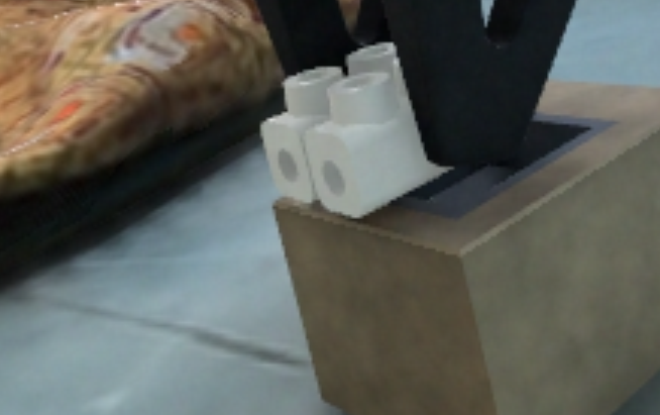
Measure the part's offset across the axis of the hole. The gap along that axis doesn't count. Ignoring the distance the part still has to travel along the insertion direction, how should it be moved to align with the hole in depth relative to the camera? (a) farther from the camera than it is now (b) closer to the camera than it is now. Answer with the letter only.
a
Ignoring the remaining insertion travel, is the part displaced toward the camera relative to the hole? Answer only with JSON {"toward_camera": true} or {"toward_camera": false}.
{"toward_camera": true}
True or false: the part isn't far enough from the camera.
True
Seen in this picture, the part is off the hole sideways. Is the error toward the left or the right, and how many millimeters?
Toward the left, 11.0 mm
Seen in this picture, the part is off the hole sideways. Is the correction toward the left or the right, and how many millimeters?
Toward the right, 11.0 mm
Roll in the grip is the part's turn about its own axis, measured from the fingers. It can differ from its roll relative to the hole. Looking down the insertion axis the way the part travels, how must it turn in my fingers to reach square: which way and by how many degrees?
Counterclockwise, 5 degrees
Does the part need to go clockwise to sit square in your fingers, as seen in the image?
No
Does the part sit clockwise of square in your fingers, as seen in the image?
Yes
